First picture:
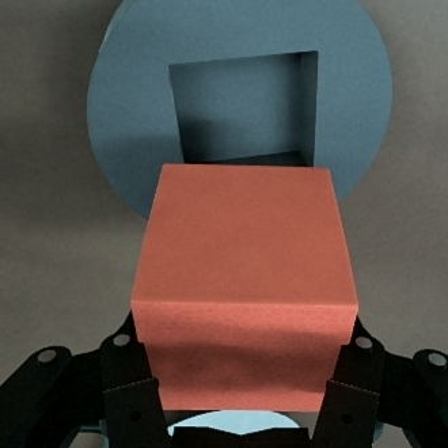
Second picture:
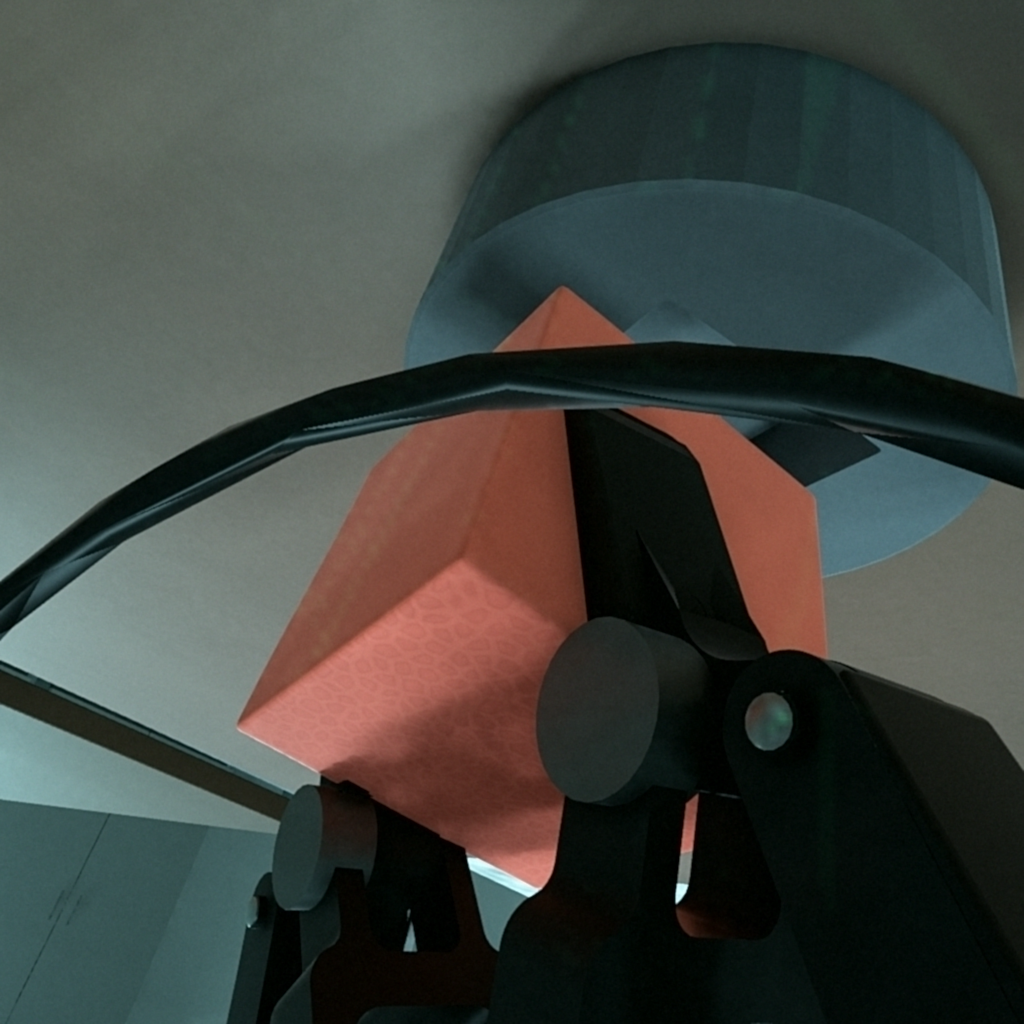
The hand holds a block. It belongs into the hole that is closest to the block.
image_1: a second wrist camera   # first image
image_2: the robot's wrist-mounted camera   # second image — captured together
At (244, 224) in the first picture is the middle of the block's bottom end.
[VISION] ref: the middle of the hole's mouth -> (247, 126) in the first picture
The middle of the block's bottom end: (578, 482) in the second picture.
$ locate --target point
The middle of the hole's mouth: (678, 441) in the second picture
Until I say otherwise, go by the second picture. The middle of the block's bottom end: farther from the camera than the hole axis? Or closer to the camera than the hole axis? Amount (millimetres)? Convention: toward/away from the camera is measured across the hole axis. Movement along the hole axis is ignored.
22 mm closer
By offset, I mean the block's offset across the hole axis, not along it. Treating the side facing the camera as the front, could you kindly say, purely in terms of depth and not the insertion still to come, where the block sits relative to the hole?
In front of it
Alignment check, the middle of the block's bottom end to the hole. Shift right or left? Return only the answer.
Right
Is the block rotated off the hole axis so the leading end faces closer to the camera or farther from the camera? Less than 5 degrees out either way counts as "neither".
Farther
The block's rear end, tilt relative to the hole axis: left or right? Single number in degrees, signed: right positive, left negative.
1.1
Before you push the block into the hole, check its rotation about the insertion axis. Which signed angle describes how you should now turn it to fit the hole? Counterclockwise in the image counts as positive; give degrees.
+3.4°
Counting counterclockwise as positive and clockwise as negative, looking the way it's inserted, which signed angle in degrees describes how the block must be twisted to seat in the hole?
3.4°
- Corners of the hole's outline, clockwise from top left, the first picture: (166, 64), (318, 49), (313, 175), (185, 193)
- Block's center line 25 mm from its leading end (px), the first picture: (244, 272)
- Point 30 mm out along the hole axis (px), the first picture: (261, 160)
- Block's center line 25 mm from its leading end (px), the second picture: (555, 580)
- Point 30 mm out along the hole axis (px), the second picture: (661, 550)
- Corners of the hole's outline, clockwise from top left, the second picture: (502, 434), (669, 293), (883, 450), (685, 543)
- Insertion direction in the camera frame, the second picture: [0.24, -0.81, 0.53]
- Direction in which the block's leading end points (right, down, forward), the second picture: [0.21, -0.69, 0.69]
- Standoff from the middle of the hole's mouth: 32 mm
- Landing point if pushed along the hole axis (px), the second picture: (607, 361)
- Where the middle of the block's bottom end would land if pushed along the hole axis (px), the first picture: (233, 181)
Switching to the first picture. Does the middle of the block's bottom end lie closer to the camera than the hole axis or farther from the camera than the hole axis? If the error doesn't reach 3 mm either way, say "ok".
Farther
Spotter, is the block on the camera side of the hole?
No
